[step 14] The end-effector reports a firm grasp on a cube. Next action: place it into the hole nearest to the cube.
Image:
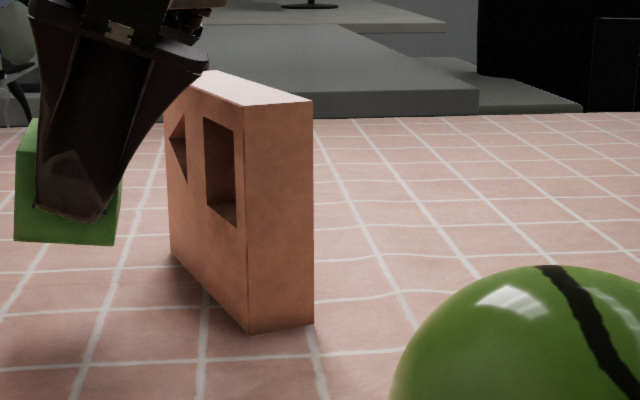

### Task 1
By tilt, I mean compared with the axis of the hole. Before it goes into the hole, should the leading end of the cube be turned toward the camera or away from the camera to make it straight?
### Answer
away
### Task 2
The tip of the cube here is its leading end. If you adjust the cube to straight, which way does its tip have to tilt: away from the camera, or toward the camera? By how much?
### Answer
Away from the camera, 13 degrees
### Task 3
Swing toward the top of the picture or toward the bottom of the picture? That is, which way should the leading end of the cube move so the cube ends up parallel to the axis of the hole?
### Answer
Up
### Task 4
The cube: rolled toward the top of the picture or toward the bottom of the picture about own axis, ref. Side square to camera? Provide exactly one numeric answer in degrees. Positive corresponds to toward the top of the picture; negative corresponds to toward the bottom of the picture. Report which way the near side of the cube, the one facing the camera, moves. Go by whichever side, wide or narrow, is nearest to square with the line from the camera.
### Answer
-24
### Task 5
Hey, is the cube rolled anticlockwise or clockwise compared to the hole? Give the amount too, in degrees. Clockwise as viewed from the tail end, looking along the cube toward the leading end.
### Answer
Clockwise, 11 degrees
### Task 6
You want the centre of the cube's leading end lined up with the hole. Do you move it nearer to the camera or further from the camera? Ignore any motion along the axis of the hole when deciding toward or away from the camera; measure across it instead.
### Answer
Nearer
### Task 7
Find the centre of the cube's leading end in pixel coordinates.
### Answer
(120,184)
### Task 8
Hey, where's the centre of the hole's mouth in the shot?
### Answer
(219,170)
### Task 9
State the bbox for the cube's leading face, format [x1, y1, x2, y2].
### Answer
[113, 125, 126, 247]
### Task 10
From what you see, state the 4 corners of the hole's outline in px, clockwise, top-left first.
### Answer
(202,116), (233,131), (236,228), (206,205)
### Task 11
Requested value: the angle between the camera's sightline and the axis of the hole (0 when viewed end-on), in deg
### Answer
72 degrees
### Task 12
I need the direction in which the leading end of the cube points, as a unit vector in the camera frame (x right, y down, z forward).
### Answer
[0.98, 0.09, 0.20]
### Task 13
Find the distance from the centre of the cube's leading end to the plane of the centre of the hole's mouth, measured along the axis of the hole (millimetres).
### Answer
36 mm
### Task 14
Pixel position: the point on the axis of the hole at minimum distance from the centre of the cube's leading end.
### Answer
(124,180)
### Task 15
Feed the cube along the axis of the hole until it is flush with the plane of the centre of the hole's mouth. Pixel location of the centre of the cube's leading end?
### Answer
(213,174)
